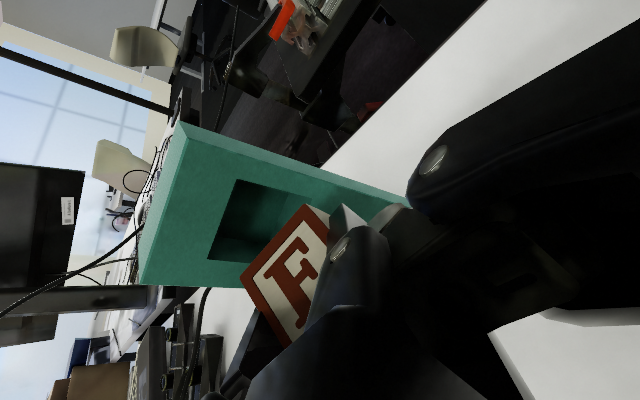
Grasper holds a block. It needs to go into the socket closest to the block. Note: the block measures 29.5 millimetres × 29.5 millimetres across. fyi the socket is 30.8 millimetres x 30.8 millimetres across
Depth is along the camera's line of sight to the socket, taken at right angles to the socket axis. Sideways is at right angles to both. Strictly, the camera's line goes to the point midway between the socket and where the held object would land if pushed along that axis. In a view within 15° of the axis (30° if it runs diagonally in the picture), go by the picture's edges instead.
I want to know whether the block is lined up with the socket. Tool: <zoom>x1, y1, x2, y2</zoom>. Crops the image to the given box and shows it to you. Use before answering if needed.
<zoom>140, 110, 390, 360</zoom>
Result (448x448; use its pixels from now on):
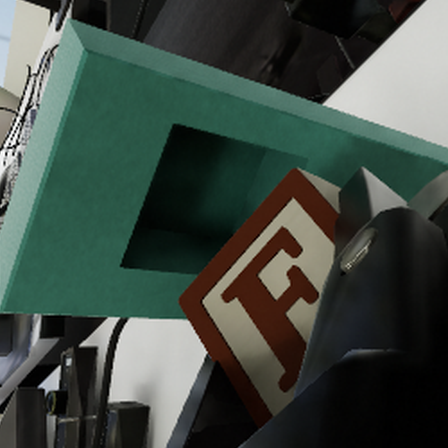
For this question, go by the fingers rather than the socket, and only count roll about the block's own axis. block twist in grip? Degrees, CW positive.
+2°
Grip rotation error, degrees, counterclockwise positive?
-2°
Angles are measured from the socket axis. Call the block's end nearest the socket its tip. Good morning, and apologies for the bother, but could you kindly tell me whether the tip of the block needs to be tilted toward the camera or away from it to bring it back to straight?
Away
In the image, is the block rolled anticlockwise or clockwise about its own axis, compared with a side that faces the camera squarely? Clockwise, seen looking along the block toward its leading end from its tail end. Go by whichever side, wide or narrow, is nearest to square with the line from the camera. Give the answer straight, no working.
Anticlockwise
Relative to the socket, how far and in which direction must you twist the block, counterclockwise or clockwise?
Twist it 15° counterclockwise.
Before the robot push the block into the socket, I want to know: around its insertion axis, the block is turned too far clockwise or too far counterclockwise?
Too far clockwise
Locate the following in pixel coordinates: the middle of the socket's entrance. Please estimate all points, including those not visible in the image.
(219, 210)
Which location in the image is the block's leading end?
(283, 245)
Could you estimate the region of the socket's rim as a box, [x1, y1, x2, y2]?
[119, 122, 309, 280]
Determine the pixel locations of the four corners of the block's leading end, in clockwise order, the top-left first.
(294, 164), (371, 201), (275, 306), (175, 300)
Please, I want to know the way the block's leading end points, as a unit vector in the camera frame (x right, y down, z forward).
[-0.59, -0.62, 0.52]
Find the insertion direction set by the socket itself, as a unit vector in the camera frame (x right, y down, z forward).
[-0.48, -0.41, 0.78]
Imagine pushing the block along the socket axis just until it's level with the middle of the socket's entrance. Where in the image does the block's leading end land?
(245, 198)
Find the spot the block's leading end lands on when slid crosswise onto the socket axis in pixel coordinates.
(253, 260)
